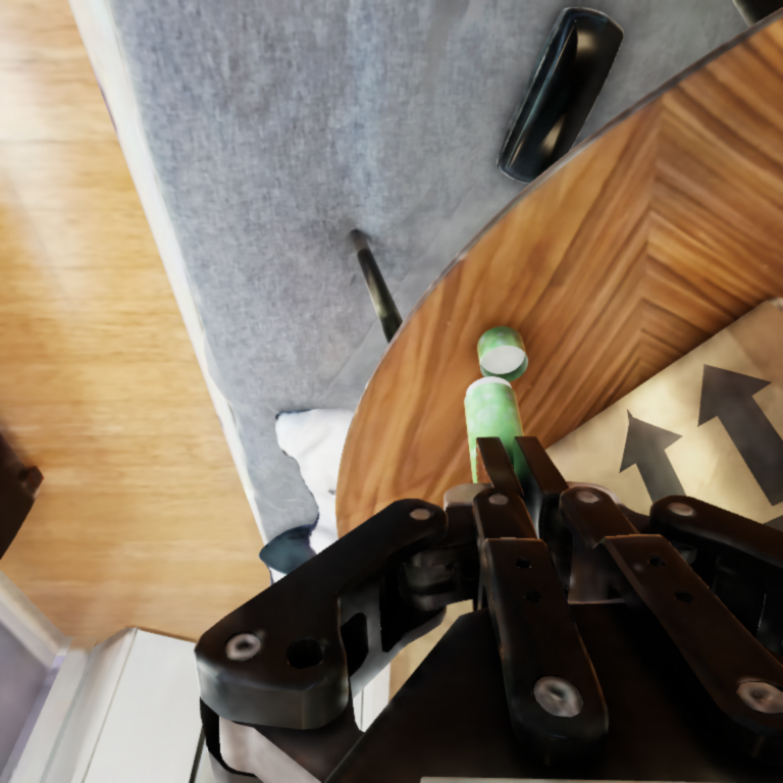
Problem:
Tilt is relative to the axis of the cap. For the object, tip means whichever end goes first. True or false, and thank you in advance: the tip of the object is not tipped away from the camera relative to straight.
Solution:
True
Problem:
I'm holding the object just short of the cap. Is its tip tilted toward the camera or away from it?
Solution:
Toward the camera.
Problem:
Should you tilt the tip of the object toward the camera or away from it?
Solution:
away
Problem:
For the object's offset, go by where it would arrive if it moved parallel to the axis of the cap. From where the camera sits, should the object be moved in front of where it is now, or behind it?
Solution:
behind
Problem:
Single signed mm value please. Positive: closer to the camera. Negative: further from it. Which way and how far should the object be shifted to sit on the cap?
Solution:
-4
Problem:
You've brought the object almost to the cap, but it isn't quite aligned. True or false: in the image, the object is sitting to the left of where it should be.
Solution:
True
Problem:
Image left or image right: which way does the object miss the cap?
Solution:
Image left
